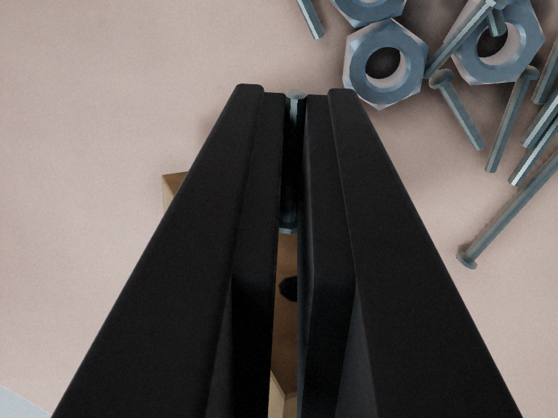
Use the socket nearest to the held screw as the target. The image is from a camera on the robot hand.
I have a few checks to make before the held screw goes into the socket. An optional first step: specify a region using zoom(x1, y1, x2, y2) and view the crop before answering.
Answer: zoom(160, 40, 480, 360)
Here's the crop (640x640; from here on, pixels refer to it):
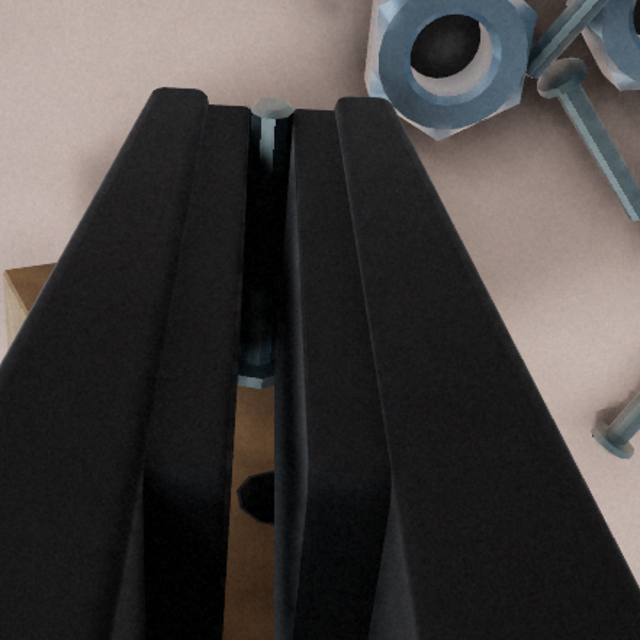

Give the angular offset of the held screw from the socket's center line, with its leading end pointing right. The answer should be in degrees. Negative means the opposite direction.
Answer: 1.4

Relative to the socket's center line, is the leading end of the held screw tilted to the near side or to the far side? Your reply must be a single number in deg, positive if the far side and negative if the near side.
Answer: 8.0

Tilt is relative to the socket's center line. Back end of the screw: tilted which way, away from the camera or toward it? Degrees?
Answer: Toward the camera, 8.0°

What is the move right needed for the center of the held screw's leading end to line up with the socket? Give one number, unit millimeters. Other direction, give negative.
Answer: 3

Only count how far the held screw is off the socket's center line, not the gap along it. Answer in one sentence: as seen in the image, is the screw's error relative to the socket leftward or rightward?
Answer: Its error is leftward.

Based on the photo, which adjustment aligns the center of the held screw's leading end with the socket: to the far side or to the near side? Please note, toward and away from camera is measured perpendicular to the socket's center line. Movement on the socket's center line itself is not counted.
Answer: Near side

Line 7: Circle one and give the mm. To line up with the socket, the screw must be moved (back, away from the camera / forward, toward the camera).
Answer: Forward, toward the camera, 1 mm

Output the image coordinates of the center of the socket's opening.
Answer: (278, 497)

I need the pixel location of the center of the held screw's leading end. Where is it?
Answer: (255, 376)

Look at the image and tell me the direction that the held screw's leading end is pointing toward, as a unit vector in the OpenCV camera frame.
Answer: [-0.03, 0.77, 0.63]

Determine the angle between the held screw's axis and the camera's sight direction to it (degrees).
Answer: 48.6

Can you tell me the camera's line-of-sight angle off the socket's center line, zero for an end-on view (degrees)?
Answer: 49.5

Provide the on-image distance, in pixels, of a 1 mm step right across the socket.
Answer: 11.2

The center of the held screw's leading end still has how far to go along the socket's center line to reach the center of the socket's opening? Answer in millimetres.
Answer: 12 mm

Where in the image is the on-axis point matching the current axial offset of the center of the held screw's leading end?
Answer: (291, 389)

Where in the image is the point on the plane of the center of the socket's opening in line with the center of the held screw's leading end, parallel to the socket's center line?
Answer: (245, 483)
